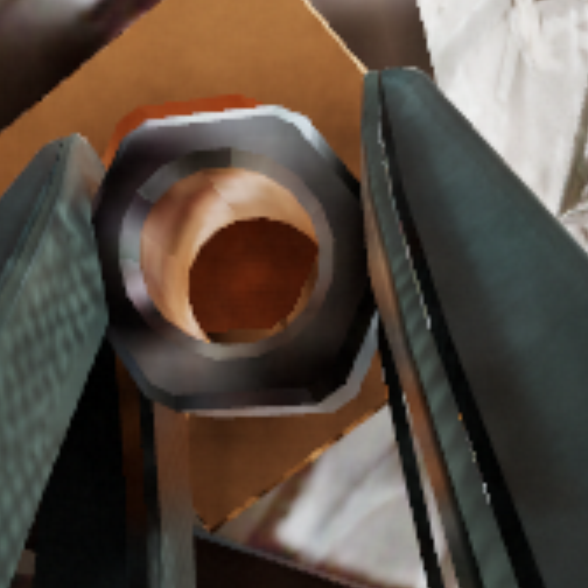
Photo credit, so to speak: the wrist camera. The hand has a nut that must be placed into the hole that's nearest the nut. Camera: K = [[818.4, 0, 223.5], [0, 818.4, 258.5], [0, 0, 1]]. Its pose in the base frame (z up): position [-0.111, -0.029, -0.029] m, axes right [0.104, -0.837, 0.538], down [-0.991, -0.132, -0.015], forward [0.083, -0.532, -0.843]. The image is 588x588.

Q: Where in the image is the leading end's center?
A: [262, 291]
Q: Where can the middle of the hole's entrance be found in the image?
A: [202, 213]
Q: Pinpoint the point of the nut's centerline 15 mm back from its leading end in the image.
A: [226, 251]
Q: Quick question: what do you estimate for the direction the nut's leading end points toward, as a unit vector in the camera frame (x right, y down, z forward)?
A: [0.21, 0.22, 0.95]
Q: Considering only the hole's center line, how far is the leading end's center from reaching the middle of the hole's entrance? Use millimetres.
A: 7 mm
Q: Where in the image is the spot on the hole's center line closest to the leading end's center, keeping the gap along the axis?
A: [184, 201]
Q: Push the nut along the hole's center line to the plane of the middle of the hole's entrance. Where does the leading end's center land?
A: [274, 296]
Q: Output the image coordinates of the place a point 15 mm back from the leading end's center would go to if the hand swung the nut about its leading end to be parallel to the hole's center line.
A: [229, 279]
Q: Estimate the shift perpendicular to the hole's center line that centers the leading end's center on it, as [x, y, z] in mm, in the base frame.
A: [7.2, 5.6, -5.3]
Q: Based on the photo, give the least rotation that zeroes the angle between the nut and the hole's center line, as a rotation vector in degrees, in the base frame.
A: [2, -5, 5]
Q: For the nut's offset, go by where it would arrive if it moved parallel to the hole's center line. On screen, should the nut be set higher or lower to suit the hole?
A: higher
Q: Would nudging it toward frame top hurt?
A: No
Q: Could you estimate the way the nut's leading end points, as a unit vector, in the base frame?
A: [-0.12, -0.71, -0.69]
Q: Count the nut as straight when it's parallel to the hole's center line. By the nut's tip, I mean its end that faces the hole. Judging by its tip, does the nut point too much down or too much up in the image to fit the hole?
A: down
